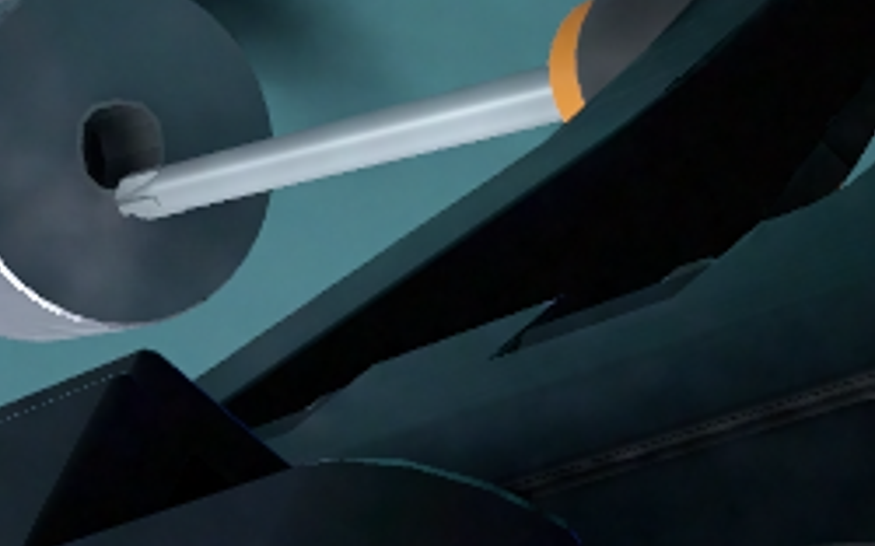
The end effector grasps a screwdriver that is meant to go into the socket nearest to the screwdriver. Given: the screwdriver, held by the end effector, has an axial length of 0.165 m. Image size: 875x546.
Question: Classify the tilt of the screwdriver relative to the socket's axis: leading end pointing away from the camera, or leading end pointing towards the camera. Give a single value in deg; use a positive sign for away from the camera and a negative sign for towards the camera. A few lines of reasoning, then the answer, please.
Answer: If it were straight, the screwdriver would be seen about 27° from end-on
It's seen about 26° from end-on
Its rear end leans 27 - 26 = 1° towards the camera, so its leading end points away from the camera
Answer: 1
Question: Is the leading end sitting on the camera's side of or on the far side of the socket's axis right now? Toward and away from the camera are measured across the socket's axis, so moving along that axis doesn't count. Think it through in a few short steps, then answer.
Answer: Leading end at [121, 201], socket at [121, 147]
Gap along the axis ≈ 0.5 mm
Pushed straight in, it lands at [118, 201]
Its miss has a component of 15.3 px towards the camera
Scale that way ≈ 9.65 px/mm
Offset = 15.3 / 9.65 = 1.6 mm
Answer: camera's side
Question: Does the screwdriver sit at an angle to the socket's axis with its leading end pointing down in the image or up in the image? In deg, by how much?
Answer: 0 degrees
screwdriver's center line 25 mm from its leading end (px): [248, 169]
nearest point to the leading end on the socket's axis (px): [123, 147]
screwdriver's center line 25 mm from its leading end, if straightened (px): [253, 169]
